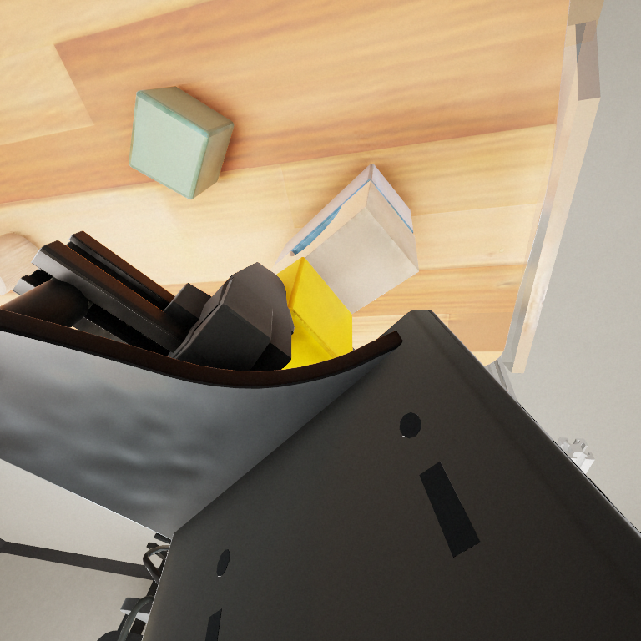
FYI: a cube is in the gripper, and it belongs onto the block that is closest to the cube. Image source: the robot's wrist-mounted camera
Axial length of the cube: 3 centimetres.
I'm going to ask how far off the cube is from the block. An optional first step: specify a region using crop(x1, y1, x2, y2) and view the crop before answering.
crop(110, 70, 460, 420)
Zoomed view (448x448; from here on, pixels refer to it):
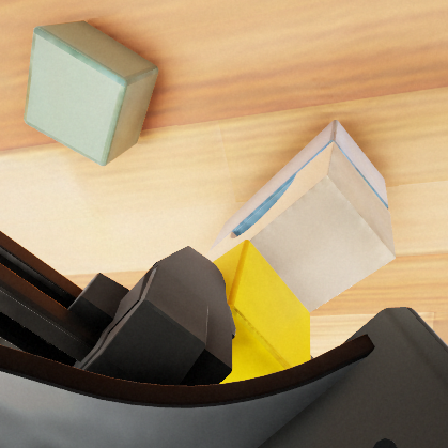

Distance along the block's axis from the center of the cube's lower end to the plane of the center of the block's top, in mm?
12 mm

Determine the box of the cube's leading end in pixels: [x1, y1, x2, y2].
[168, 236, 311, 355]

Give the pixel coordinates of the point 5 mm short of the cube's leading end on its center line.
[237, 312]

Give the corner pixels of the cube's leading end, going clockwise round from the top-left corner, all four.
[168, 290], [247, 236], [311, 313], [234, 355]

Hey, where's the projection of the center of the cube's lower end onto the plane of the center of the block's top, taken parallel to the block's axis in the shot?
[249, 278]

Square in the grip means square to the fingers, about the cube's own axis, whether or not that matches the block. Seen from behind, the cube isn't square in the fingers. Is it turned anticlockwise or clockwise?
clockwise

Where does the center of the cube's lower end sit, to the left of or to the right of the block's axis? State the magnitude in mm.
Left, 8 mm

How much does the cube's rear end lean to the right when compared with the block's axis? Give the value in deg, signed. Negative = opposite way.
5

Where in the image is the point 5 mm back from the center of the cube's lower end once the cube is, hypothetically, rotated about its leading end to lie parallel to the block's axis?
[236, 312]

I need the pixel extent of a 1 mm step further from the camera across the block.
2.8

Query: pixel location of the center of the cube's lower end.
[240, 301]

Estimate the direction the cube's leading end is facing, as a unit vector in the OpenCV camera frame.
[0.07, -0.60, 0.80]

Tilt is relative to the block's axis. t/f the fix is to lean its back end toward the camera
false

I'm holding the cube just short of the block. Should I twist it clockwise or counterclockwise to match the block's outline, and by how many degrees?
Counterclockwise, 7 degrees.

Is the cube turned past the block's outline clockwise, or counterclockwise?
clockwise

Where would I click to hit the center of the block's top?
[278, 280]

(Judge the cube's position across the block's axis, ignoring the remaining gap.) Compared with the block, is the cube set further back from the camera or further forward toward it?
Further back
